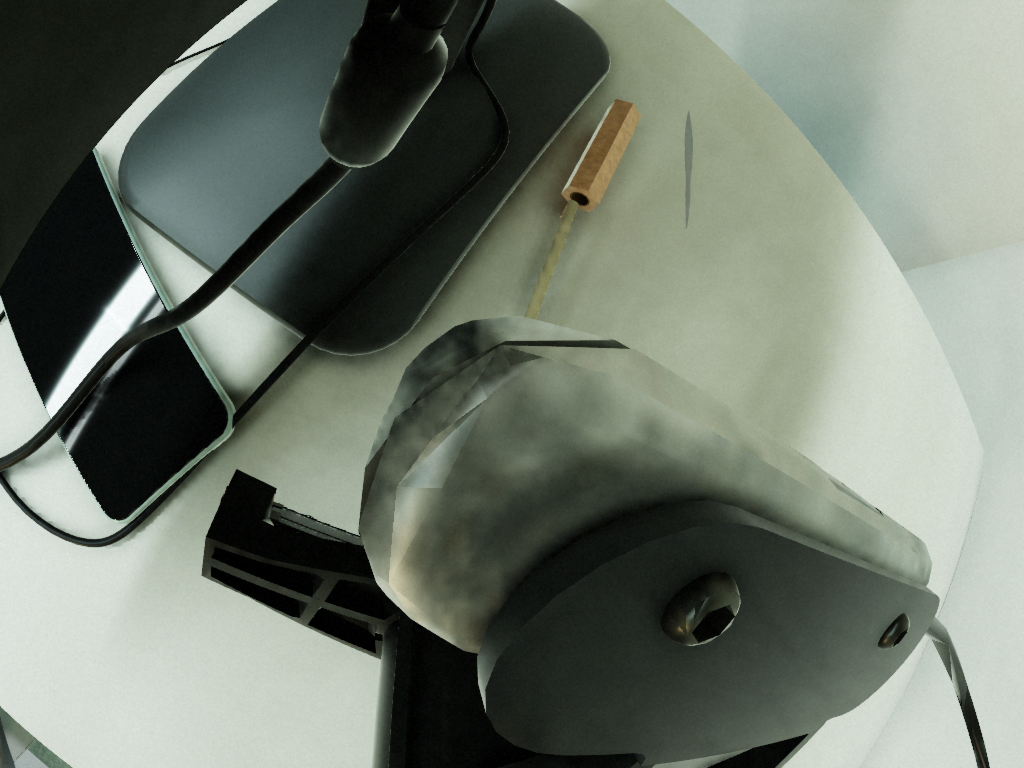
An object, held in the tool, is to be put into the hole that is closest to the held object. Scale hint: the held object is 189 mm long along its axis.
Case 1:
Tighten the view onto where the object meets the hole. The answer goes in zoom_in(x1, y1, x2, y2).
zoom_in(510, 160, 610, 260)
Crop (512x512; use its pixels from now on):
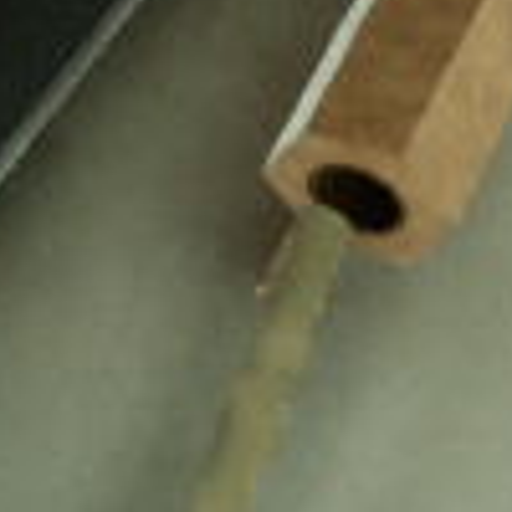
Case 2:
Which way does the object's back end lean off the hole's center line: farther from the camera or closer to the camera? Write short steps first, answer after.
If it were straight, the object would be seen about 56° from end-on
It's seen about 60° from end-on
Its back end leans 60 - 56 = 4° farther from the camera, so its leading end points closer to the camera
So: farther
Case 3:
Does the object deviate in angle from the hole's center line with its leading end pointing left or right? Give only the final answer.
left
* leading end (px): [325, 219]
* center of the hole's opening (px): [356, 200]
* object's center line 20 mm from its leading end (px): [248, 423]
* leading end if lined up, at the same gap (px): [344, 223]
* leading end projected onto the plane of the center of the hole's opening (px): [337, 196]
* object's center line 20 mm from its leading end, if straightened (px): [230, 405]
